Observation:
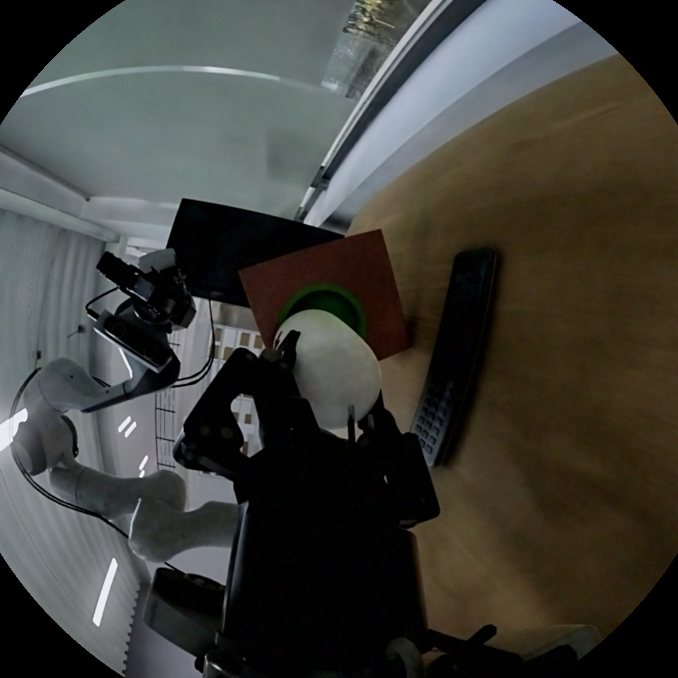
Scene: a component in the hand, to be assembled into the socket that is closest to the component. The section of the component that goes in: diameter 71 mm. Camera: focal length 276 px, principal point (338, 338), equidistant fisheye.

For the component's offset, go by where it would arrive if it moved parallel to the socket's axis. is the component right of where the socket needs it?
no
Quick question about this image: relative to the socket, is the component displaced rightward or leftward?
It's displaced leftward.
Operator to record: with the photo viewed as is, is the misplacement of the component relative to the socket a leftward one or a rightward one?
Leftward
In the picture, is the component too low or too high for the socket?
It's too low in the picture.
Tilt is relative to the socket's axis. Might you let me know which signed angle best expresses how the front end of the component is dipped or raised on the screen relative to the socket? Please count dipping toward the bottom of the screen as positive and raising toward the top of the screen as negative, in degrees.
-2°
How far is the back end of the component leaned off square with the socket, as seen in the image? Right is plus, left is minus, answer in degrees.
-2°
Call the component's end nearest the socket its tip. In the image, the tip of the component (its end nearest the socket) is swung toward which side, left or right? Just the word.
right
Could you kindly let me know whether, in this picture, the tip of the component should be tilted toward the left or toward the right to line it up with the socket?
The tip should be tilted toward the left.
